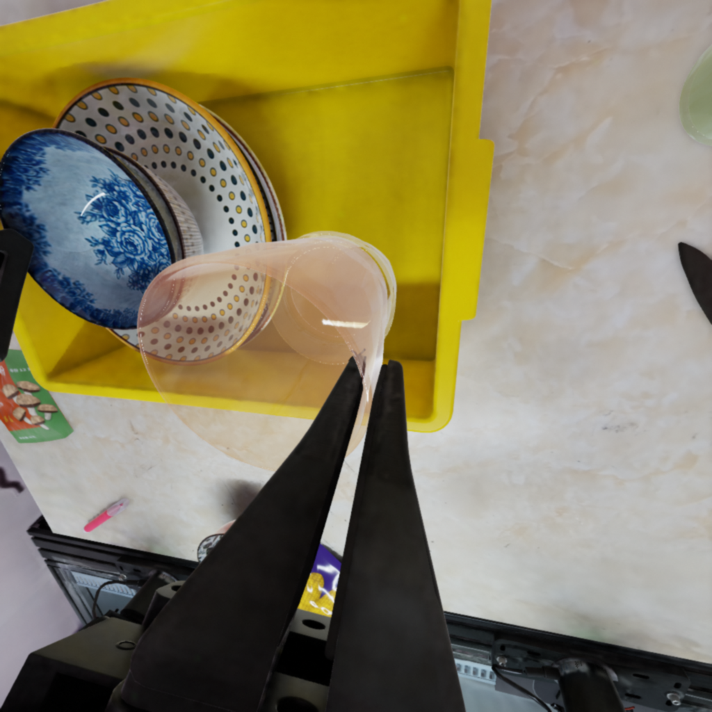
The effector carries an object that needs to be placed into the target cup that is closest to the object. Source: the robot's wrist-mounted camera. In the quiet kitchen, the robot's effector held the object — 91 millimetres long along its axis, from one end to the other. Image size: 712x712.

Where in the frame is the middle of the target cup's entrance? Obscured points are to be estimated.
[327, 303]
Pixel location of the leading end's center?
[334, 294]
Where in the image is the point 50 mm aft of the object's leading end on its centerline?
[297, 332]
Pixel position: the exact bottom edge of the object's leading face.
[337, 342]
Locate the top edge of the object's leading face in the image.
[329, 237]
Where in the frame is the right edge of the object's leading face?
[387, 297]
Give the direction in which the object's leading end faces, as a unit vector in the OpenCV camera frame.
[0.26, -0.49, 0.83]
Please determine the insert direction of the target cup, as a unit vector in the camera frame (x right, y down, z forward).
[0.23, -0.36, 0.90]
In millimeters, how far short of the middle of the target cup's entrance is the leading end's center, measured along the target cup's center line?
14.9 mm
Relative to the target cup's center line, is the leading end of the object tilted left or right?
Right
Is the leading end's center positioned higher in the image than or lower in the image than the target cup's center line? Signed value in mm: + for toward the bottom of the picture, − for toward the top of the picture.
-8.4
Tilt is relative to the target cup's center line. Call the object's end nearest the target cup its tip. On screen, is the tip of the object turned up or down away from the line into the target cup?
up
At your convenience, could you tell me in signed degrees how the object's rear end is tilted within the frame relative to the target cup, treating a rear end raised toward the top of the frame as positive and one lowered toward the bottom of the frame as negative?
-9°
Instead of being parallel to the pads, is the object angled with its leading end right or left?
Right
